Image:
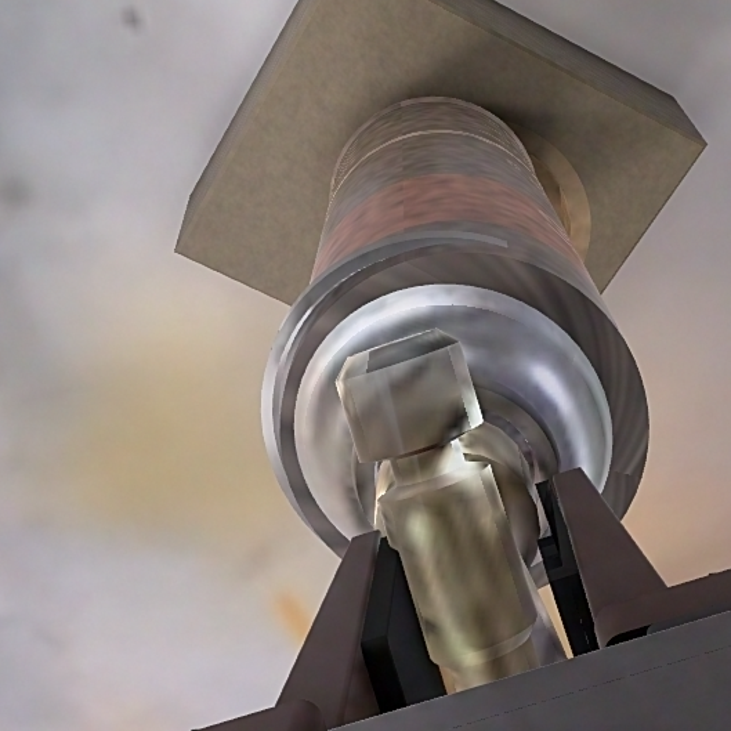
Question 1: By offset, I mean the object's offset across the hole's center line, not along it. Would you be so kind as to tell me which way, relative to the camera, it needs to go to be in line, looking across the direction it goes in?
Away from the camera

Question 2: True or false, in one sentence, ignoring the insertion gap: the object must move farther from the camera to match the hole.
True, it must move farther from the camera.

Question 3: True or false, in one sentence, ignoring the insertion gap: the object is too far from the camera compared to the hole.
False, it is not too far from the camera.

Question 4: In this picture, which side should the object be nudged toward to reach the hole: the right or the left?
It should be nudged toward the right.

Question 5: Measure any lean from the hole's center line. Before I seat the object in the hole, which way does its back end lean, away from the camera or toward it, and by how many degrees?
Toward the camera, by 13 degrees.
